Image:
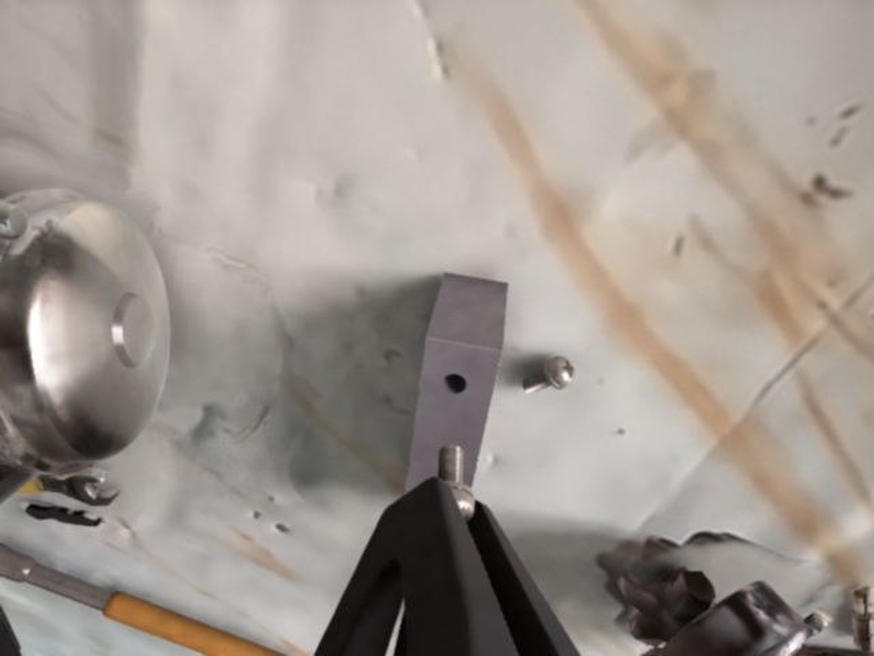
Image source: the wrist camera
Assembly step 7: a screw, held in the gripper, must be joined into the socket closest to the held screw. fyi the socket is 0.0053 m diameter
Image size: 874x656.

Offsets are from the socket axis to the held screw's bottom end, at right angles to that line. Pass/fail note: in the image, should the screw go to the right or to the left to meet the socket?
To the left
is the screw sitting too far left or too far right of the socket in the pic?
too far right
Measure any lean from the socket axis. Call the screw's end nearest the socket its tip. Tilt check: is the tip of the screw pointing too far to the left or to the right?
left
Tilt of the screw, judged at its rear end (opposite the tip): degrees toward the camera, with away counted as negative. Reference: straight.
-7°
